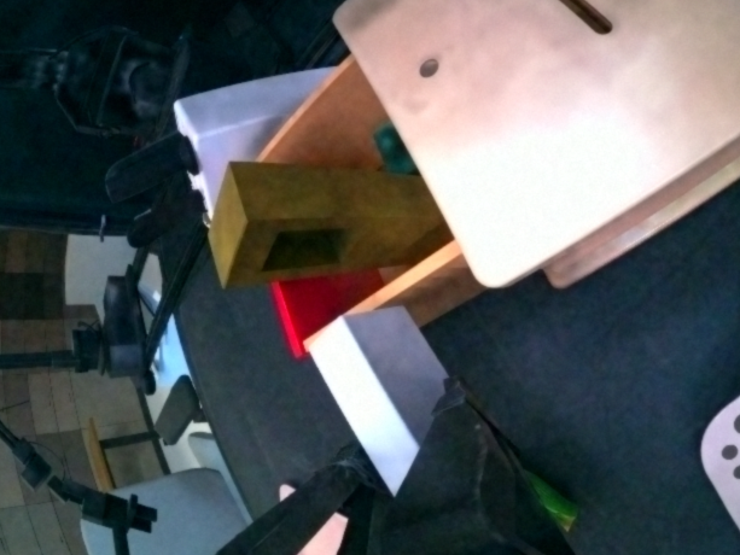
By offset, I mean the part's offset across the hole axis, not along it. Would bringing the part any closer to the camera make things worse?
No
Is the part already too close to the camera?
No
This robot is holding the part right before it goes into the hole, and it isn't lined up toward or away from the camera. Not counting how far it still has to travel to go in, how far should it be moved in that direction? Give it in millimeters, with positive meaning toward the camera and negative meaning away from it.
+4.5 mm
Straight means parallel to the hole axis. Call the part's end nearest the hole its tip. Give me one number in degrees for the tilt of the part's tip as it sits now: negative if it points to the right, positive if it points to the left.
+3°
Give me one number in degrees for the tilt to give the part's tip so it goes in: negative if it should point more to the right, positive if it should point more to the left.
-3°
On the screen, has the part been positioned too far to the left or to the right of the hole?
It has been positioned too far to the right.
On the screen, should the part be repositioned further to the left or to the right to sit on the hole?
It should be repositioned further to the left.
